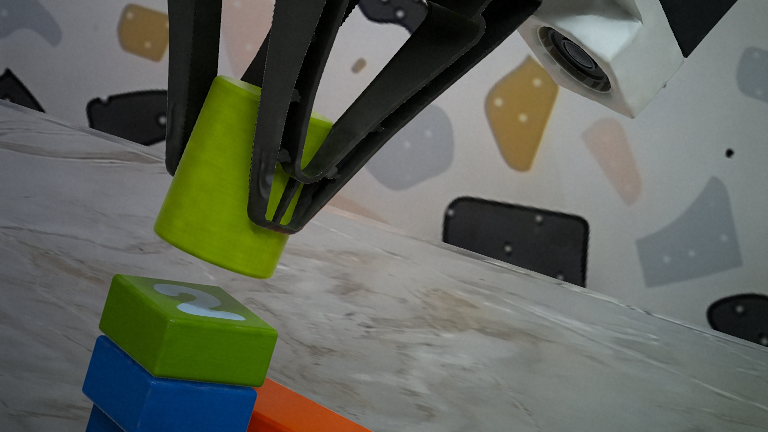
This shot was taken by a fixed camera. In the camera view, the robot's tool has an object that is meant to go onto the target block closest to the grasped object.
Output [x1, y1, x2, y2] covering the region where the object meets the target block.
[30, 100, 330, 400]
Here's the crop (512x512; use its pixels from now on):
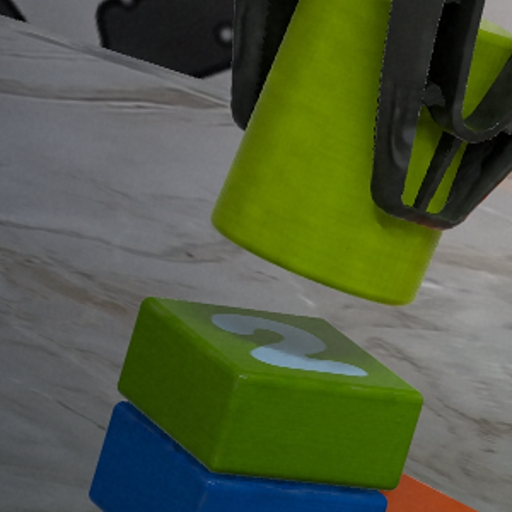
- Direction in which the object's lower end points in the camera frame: [-0.39, 0.92, 0.10]
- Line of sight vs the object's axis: 82 deg
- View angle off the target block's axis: 75 deg
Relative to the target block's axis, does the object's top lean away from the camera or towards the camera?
Away
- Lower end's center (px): (309, 265)
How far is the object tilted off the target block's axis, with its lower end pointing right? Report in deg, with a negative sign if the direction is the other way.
-6
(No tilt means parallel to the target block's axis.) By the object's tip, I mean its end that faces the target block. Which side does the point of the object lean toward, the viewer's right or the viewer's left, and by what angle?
The viewer's left, 6°
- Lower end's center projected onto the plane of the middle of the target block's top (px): (286, 344)
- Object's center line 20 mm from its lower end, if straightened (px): (352, 120)
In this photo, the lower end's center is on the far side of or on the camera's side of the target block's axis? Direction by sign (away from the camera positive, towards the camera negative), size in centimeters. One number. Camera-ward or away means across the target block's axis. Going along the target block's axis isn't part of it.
0.00
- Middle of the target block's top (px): (284, 343)
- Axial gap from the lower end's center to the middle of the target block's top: 1.09 cm
